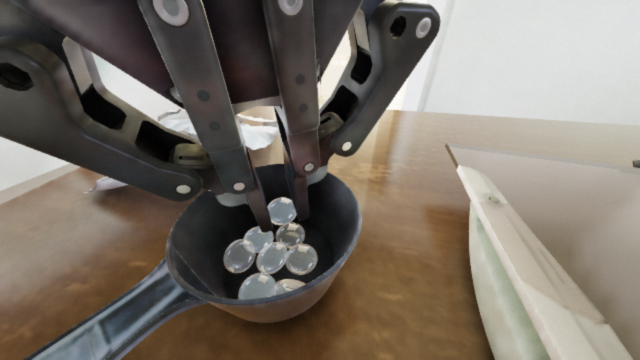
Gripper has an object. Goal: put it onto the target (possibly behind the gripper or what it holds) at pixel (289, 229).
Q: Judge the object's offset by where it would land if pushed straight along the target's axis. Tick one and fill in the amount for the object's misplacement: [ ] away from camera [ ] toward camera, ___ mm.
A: Away from camera, 4 mm
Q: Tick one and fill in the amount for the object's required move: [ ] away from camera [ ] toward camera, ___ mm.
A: Toward camera, 4 mm
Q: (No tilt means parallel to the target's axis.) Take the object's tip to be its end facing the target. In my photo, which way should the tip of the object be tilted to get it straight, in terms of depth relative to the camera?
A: Toward the camera
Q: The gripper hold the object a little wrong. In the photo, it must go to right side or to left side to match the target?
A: Right side
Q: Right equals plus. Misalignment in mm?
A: -3 mm
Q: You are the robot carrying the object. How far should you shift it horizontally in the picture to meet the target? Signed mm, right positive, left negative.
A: +3 mm
